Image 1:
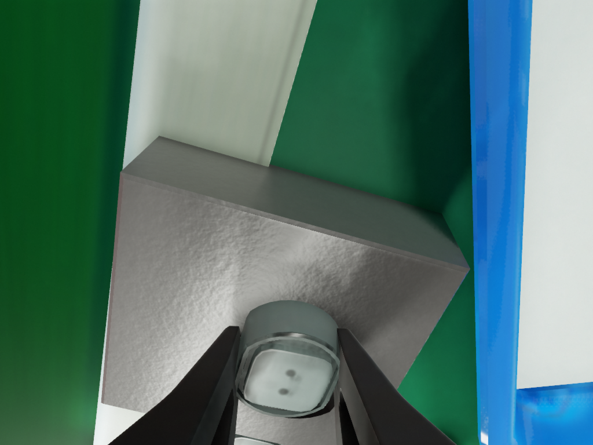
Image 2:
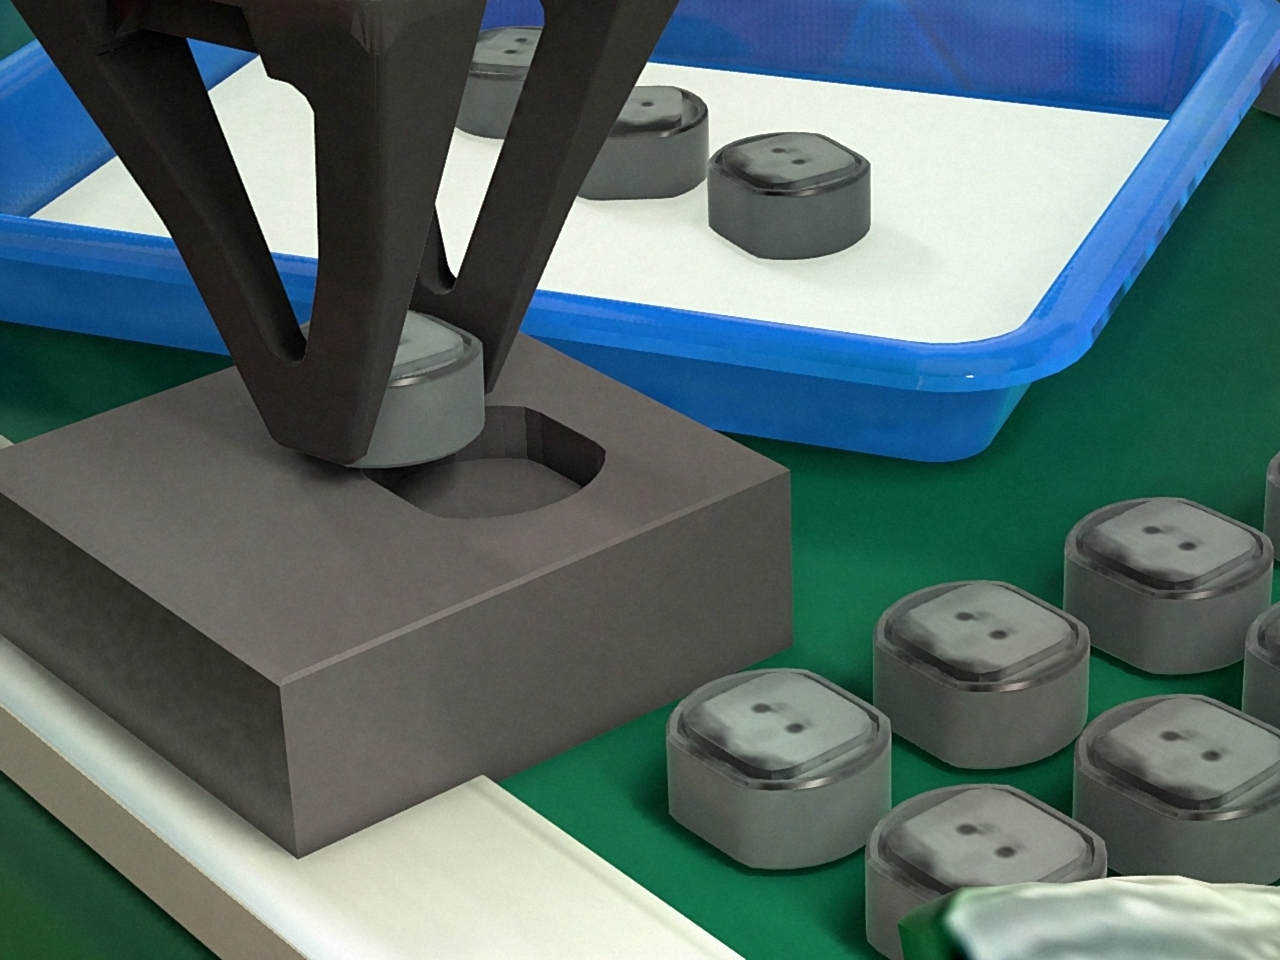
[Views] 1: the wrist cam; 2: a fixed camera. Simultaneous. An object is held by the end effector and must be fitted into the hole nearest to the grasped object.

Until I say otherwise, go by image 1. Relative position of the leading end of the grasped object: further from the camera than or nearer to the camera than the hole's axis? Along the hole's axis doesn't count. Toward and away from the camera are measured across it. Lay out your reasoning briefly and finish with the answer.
Image 1: leading end at (287, 339), hole at (292, 380)
Image 2: leading end at (383, 430), hole at (483, 460)
Let g be the gap along the axis, d the offset away from image 1's camera, and s the offset to the right in image 1
s ≈ -2.4 mm
In image 1 it looks -9.9 mm out along the axis: 0.76 g + 0.65 d + 0.01 s = -9.9
In image 2 it looks 4.9 mm out along the axis: 0.89 g - 0.31 d + 0.33 s = 4.9
Solving: g = 0.8 mm, d = -16.1 mm
=> nearer
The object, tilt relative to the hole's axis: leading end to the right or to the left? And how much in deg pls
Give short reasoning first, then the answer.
Leading end at (287, 339)
10 mm back along its center line: (287, 369)
If it were straight, that would be at (284, 370)
The difference has a component of 2.7 px to the right
At about 4.16 px/mm, that's 2.7 / 4.16 = 0.6 mm
Its back end leans asin(0.6 / 10) = 3° that way, so its leading end points to the left
=> left, 3°
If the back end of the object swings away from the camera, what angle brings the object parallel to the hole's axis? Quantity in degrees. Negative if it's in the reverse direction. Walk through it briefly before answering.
If it were straight, the object would be seen about 45° from end-on
It's seen about 44° from end-on
Its back end leans 45 - 44 = 1° nearer to the camera, so its leading end points further from the camera
=> 1
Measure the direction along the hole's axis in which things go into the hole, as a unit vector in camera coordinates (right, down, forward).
[0.05, -0.49, 0.87]
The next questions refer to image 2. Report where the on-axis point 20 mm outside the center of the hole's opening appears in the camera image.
(474, 325)
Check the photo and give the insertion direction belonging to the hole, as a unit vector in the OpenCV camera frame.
[0.04, 0.88, 0.47]
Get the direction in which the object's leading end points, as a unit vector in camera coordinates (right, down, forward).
[0.01, 0.91, 0.41]
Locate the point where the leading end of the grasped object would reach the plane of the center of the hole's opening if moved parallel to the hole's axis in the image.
(383, 435)
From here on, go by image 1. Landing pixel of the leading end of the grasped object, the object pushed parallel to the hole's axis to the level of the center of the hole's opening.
(287, 337)
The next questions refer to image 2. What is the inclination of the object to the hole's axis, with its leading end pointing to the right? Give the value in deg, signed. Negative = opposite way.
-2
